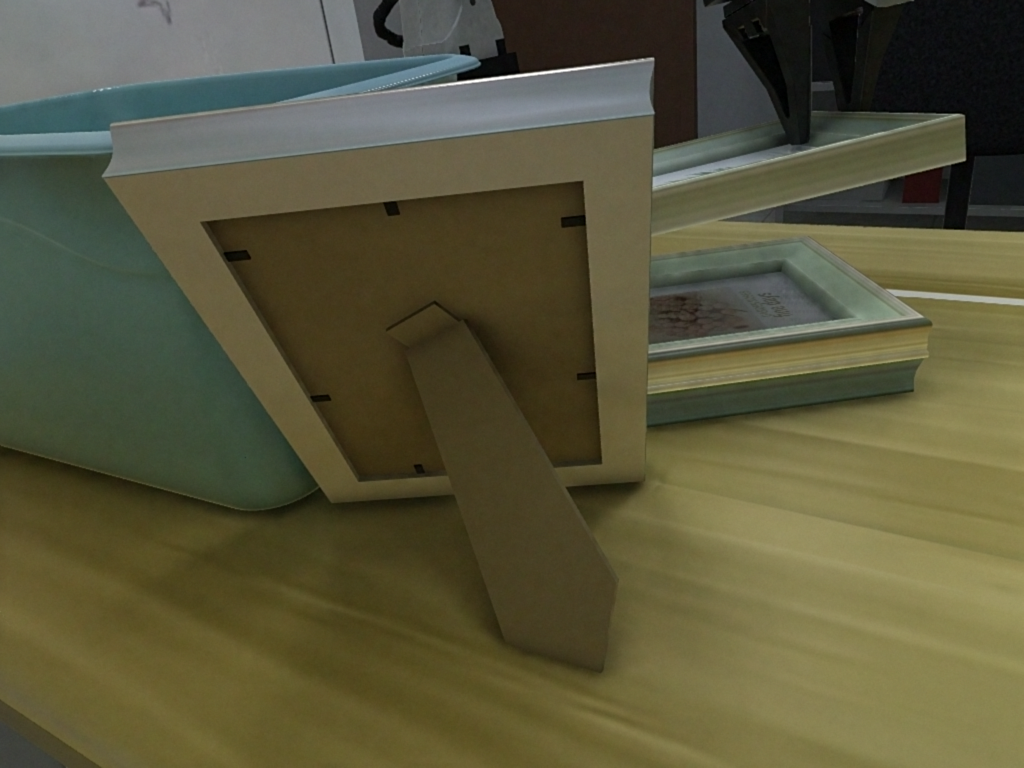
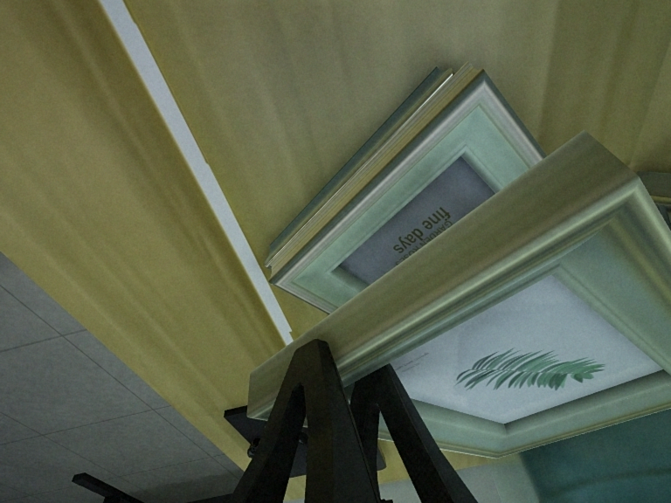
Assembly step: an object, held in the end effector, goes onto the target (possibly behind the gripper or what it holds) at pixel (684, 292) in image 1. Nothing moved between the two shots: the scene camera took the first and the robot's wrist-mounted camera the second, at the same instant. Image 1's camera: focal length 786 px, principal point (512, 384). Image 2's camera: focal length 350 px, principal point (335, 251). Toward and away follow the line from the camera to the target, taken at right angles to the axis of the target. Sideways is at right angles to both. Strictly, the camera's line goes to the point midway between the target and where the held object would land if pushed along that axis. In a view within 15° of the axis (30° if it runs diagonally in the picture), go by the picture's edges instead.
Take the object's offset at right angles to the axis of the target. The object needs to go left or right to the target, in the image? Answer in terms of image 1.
Left
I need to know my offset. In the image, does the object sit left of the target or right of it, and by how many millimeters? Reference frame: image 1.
Right of it, 5.9 mm
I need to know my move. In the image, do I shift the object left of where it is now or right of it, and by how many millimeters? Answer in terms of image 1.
Left of it, 5.9 mm
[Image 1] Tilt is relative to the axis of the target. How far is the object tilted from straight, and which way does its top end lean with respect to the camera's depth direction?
5 degrees, top end away from the camera
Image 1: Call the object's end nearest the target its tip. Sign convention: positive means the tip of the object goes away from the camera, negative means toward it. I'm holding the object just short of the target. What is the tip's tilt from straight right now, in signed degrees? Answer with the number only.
-5
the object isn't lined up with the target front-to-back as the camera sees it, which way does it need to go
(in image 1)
forward, toward the camera
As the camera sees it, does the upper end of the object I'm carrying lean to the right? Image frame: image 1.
No
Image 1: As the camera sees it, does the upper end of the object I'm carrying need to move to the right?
Yes
